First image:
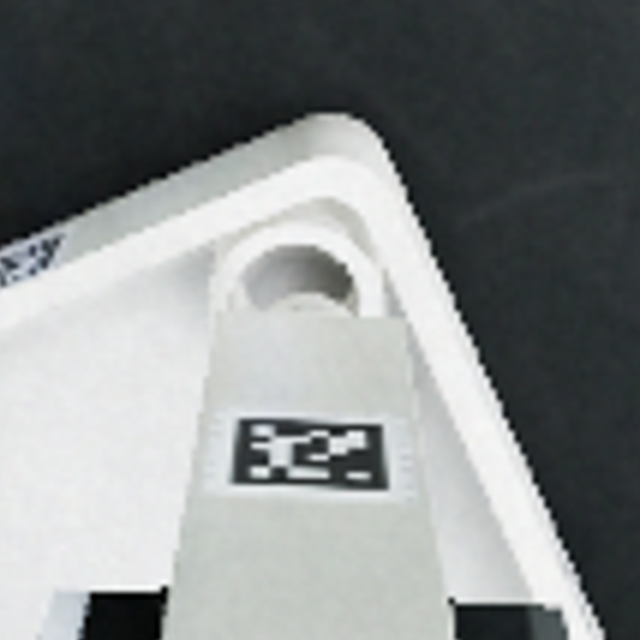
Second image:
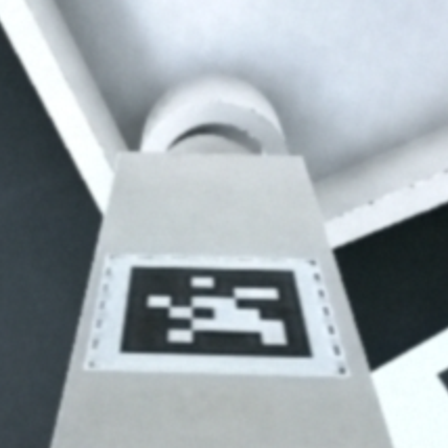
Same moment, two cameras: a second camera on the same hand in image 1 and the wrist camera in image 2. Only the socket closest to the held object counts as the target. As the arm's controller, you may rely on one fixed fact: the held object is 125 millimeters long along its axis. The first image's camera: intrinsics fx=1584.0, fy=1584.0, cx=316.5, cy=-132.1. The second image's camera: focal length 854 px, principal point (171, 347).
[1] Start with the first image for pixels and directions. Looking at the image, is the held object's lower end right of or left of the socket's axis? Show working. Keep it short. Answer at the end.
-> Leading end at (306, 346), socket at (296, 307)
Gap along the axis ≈ 10.4 mm
Pushed straight in, it lands at (306, 323)
Its miss has a component of 11.0 px right
Scale that way ≈ 5.4 px/mm
Offset = 11.0 / 5.4 = 2.0 mm
Final answer: right
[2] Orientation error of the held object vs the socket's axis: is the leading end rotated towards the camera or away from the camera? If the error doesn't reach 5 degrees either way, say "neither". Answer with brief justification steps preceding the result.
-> Leading end at (306, 346)
50 mm back along its center line: (305, 469)
If it were straight, that would be at (305, 484)
The difference has a component of 14.1 px towards the camera
At about 6.48 px/mm, that's 14.1 / 6.48 = 2.2 mm
Its tail end leans asin(2.2 / 50) = 3° that way, so its leading end points away from the camera
Final answer: neither
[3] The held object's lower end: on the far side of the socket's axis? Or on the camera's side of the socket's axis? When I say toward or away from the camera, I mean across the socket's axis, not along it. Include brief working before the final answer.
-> The first image: leading end at (306, 346), socket at (296, 307)
The second image: leading end at (205, 183), socket at (214, 181)
Let g be the gap along the axis, d the offset away from the first image's camera, and s the offset to the right in the first image
s ≈ 2.0 mm
In the first image it looks 6.8 mm out along the axis: 0.37 g + 0.93 d - 0.01 s = 6.8
In the second image it looks 0.1 mm out along the axis: 0.31 g - 0.95 d - 0.07 s = 0.1
Solving: g = 10.5 mm, d = 3.2 mm
Final answer: far side
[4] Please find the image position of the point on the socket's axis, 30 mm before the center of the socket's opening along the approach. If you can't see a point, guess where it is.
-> (294, 375)
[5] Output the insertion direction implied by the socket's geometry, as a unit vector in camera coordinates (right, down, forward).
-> [0.00, -0.11, 0.99]
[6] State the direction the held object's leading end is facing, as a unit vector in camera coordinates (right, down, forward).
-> [0.00, -0.06, 1.00]
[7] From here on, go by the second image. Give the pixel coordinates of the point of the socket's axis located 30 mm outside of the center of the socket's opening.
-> (217, 235)
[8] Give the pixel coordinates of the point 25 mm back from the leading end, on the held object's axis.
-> (206, 236)
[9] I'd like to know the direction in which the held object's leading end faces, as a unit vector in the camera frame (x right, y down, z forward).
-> [0.02, -0.53, 0.85]
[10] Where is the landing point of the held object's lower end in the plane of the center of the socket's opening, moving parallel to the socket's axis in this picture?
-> (204, 167)
